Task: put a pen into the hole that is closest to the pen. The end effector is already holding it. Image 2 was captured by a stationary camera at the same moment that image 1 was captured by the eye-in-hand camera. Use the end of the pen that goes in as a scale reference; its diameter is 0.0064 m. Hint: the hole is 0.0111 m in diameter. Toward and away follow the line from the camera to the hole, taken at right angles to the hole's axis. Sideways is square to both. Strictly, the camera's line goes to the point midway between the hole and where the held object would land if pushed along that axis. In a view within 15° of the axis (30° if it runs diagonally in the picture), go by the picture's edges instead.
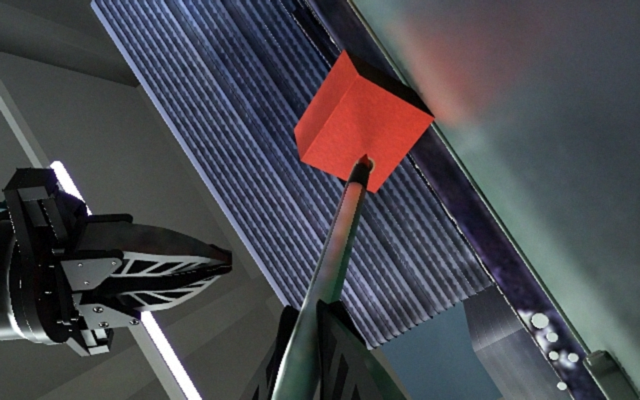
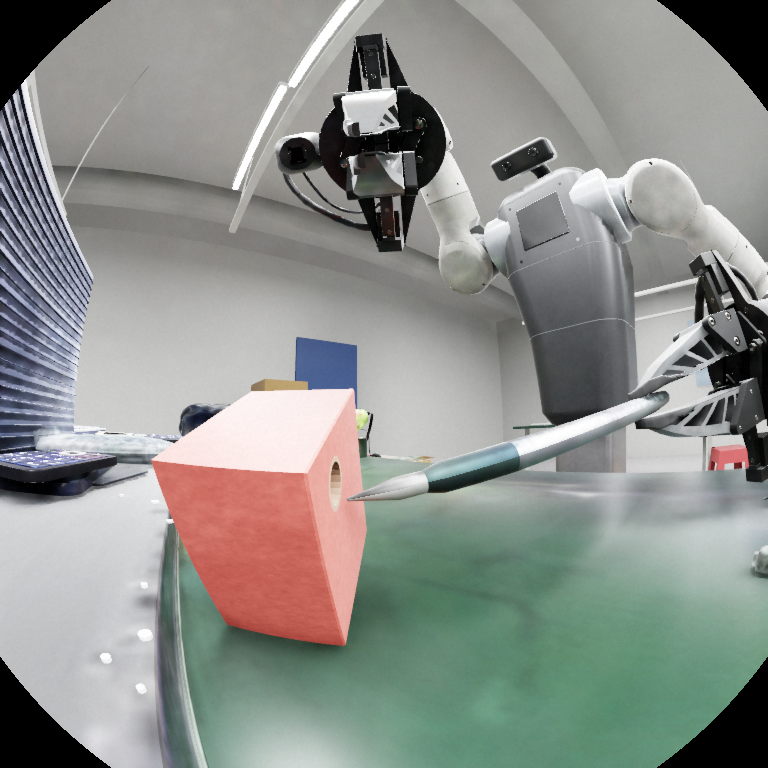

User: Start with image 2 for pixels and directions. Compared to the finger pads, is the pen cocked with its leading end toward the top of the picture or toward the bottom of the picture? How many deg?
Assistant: 0°
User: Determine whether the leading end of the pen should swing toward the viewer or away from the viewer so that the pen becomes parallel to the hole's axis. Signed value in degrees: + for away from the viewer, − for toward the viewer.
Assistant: +20
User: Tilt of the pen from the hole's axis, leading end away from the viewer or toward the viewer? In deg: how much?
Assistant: 20° toward
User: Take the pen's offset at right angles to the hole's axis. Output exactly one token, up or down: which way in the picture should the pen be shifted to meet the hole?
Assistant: up
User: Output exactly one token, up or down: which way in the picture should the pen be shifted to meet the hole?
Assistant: up
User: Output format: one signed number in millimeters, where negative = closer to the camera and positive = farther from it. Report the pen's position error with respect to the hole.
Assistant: 8.4
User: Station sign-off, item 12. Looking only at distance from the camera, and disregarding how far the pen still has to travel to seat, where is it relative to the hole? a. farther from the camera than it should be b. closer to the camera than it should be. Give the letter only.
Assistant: a
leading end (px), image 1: (366, 154)
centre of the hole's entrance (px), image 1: (364, 166)
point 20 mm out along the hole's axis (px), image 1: (372, 186)
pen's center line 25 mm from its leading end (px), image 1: (361, 169)
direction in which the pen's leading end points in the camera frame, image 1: [0.19, -0.43, 0.88]
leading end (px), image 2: (347, 499)
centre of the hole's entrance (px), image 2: (335, 483)
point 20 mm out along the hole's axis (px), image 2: (418, 483)
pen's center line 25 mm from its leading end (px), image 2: (431, 480)
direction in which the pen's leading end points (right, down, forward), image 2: [-0.94, 0.13, -0.31]
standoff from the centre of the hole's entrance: 1.1 mm
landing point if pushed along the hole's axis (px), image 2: (342, 499)
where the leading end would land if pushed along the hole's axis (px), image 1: (365, 153)
